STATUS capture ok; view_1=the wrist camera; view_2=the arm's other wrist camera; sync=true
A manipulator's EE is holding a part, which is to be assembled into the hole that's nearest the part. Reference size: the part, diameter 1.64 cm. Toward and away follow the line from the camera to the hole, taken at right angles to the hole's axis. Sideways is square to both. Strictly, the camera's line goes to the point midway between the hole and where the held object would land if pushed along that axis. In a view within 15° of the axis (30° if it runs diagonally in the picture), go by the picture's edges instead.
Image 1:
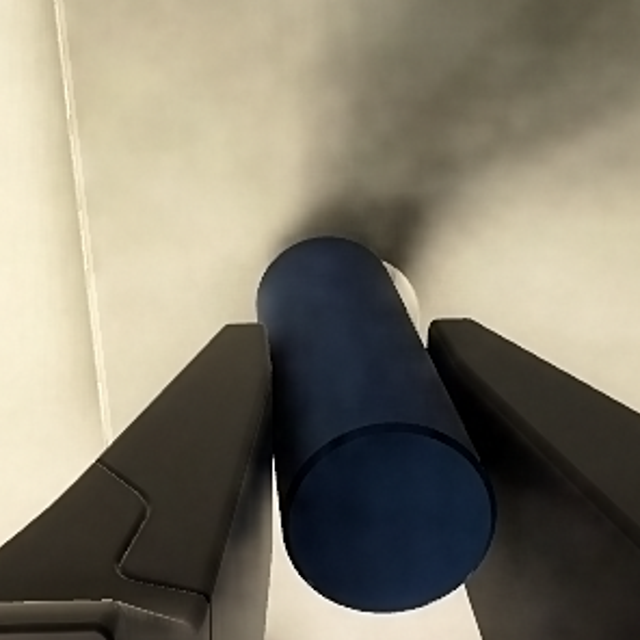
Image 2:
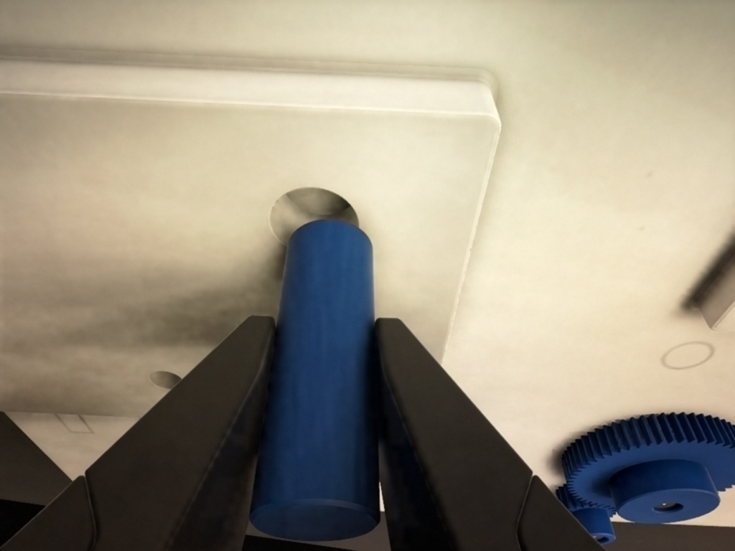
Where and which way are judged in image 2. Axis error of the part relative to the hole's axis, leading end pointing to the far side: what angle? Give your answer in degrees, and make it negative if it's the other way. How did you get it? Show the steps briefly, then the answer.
If it were straight, the part would be seen about 43° from end-on
It's seen about 45° from end-on
Its rear end leans 45 - 43 = 2° to the far side, so its leading end points to the near side
Final answer: -2
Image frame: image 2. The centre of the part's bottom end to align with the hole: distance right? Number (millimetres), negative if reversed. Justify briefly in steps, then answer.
Leading end at (330, 249), hole at (314, 224)
Gap along the axis ≈ 2.7 mm
Pushed straight in, it lands at (331, 240)
Its miss has a component of 19.4 px right
Scale that way ≈ 5.18 px/mm
Offset = 19.4 / 5.18 = 3.7 mm
Final answer: -3.7
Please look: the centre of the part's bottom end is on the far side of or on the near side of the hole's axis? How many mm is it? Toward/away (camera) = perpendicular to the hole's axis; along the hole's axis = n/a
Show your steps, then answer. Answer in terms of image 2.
Image 2: leading end at (330, 249), hole at (314, 224)
Image 1: leading end at (325, 301), hole at (349, 320)
Let g be the gap along the axis, d the offset away from image 2's camera, and s the offset to the right in image 2
s ≈ 3.8 mm
In image 2 it looks 4.2 mm out along the axis: 0.65 g + 0.76 d - 0.02 s = 4.2
In image 1 it looks -3.1 mm out along the axis: 0.42 g - 0.8 d - 0.42 s = -3.1
Solving: g = 2.7 mm, d = 3.3 mm
Final answer: Far side, 3.3 mm
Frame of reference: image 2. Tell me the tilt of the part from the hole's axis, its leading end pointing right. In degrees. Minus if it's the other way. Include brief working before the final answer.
Leading end at (330, 249)
30 mm back along its center line: (322, 388)
If it were straight, that would be at (313, 384)
The difference has a component of 9.8 px right
At about 6.64 px/mm, that's 9.8 / 6.64 = 1.5 mm
Its rear end leans asin(1.5 / 30) = 3° that way, so its leading end points left
Final answer: -3
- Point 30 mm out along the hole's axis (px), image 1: (401, 441)
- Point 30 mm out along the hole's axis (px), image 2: (292, 354)
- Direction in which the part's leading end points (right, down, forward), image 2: [-0.01, -0.74, 0.67]
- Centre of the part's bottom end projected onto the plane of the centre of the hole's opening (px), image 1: (321, 293)
